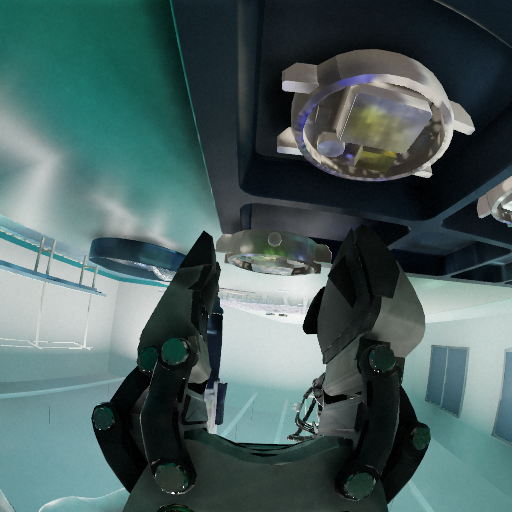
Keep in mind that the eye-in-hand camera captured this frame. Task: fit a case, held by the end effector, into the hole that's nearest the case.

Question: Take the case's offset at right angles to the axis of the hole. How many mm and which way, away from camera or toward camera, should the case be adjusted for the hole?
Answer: 7.1 mm away from the camera.
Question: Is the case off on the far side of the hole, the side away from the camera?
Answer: No
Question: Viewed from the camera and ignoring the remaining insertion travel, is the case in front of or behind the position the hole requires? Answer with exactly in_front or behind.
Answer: in_front
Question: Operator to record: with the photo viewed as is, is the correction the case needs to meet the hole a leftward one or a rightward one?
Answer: Rightward
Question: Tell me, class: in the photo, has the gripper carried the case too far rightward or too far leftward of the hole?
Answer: It has carried it too far leftward.
